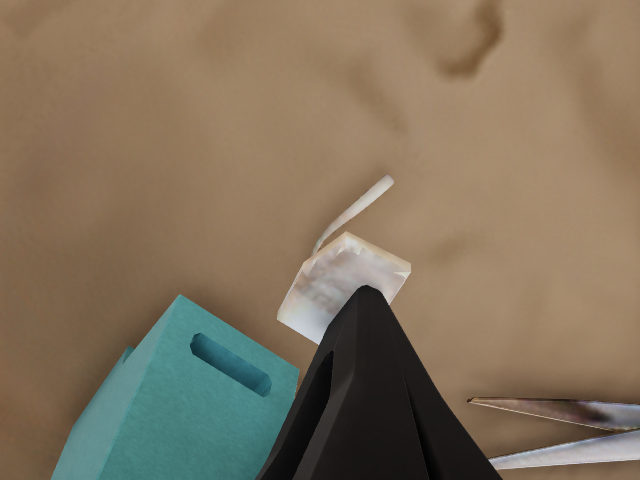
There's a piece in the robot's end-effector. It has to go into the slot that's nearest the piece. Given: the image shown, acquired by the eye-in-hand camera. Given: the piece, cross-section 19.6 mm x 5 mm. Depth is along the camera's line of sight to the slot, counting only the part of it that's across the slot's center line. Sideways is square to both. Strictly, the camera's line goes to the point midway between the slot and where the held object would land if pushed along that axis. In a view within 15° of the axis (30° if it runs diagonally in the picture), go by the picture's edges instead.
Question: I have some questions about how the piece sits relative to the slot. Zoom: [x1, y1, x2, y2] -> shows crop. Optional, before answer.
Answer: [60, 100, 440, 480]
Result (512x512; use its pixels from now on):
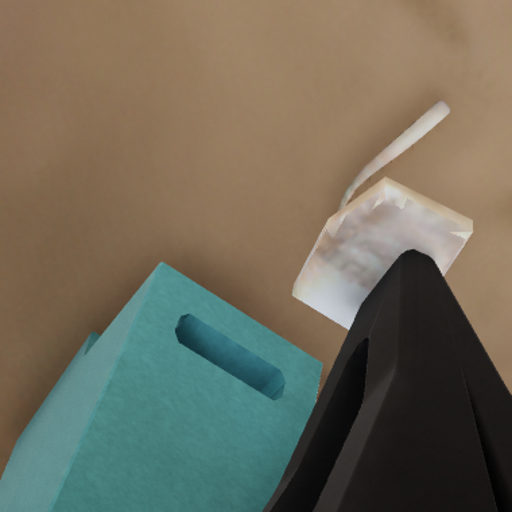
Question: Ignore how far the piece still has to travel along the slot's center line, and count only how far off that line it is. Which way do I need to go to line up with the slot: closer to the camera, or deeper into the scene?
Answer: Deeper into the scene.
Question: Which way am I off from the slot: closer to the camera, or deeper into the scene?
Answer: Closer to the camera.
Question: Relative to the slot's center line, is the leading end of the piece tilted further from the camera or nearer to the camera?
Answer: Further
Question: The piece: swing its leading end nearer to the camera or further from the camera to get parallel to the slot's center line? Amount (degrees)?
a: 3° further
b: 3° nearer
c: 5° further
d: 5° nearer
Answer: b
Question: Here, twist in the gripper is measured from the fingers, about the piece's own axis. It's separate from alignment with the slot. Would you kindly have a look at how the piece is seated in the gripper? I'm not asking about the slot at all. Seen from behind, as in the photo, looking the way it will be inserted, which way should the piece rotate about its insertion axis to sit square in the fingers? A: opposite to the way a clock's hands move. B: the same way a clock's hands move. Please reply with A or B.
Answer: A
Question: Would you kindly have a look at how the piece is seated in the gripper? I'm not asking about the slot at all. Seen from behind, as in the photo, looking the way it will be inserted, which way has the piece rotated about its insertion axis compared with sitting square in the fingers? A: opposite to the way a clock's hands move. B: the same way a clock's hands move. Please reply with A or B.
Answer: B
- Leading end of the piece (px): [326, 310]
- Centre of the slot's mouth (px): [231, 356]
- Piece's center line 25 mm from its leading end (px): [428, 210]
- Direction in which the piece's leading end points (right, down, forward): [-0.59, 0.63, 0.50]
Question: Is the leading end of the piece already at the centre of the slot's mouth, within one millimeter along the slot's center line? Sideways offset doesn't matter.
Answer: No
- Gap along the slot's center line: 26.8 mm
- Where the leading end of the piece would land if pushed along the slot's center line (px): [233, 406]
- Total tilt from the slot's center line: 3°
